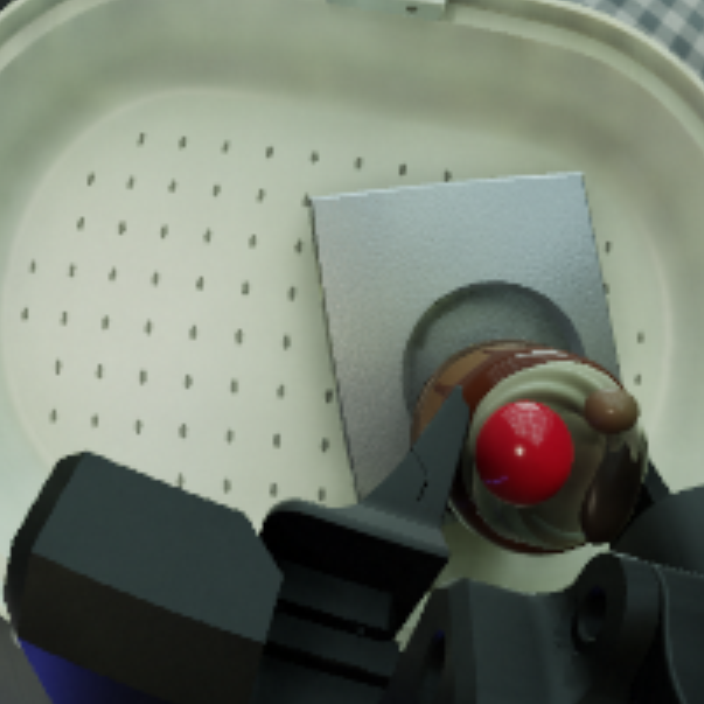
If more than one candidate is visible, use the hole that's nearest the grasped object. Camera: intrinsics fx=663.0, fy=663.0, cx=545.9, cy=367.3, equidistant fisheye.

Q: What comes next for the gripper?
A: Swing the grasped object's rear end 5° up in the image and 2° away from the camera, pivoting on its leading end. Shift the grasped object 18.7 mm up in the image and 0.7 mm toward the camera. Then guide it straight in.

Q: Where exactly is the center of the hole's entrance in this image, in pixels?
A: (498, 376)

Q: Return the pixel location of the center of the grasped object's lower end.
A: (506, 434)

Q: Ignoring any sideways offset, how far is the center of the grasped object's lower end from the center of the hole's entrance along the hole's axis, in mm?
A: Hard to tell from this far: probably 0 to 17 mm. A closer look would help.

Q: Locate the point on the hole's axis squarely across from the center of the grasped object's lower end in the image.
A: (501, 376)

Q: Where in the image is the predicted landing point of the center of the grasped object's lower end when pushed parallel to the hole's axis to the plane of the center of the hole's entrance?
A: (503, 434)
